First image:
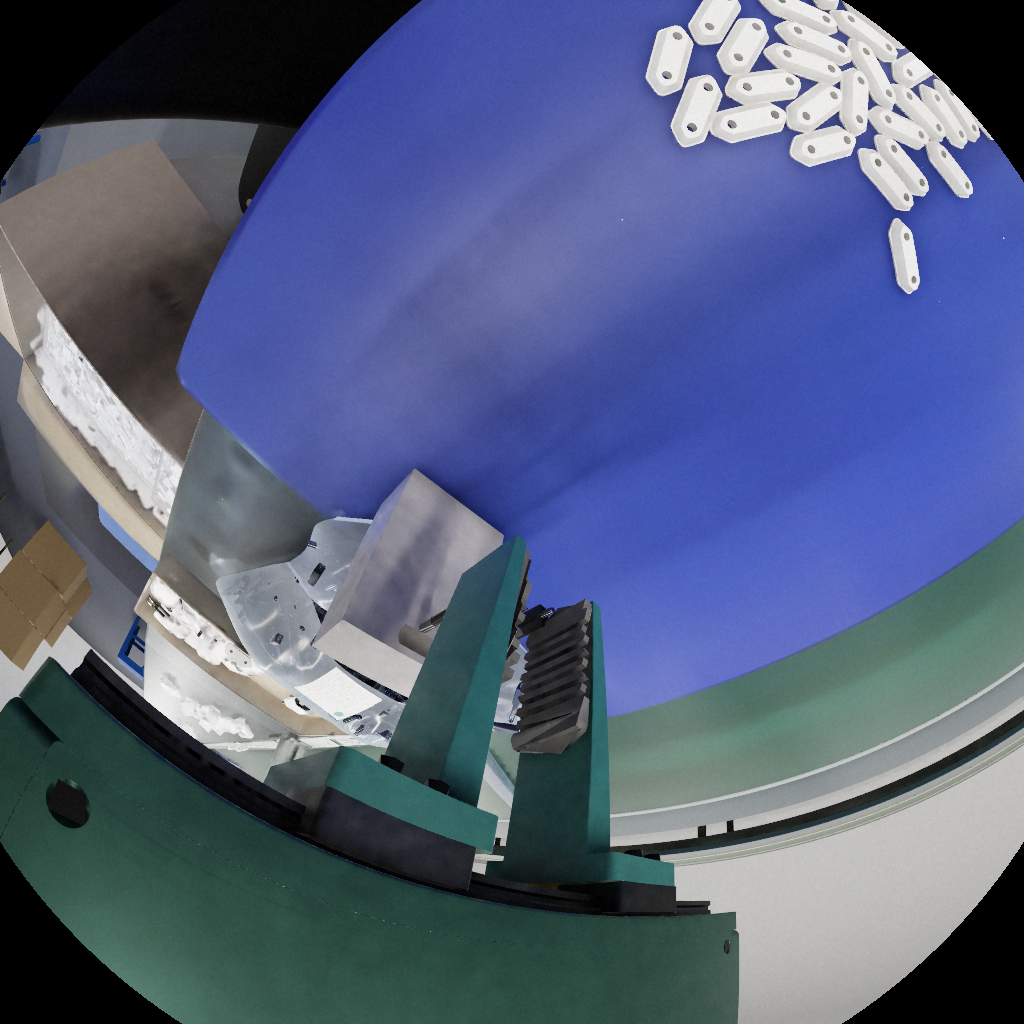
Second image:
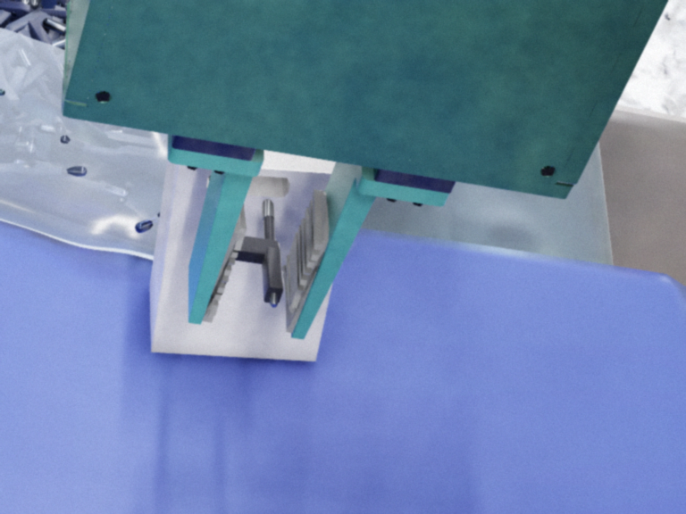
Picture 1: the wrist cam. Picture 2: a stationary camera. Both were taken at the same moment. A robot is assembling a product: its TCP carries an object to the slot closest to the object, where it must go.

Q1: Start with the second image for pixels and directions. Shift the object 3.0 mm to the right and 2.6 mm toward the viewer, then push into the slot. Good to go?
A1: No. Twist the object 6° anticlockwise, as seen from its rear end. Then make that move, and push it straight in.
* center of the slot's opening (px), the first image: (429, 648)
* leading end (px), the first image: (440, 642)
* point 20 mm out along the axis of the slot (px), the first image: (460, 632)
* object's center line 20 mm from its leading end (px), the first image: (473, 625)
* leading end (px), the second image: (240, 197)
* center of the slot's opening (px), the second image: (248, 185)
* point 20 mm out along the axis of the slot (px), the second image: (251, 226)
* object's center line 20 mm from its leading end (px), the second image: (242, 238)
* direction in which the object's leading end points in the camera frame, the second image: [-0.07, -0.69, 0.72]
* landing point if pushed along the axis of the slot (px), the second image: (239, 191)
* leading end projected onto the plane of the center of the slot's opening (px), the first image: (436, 644)
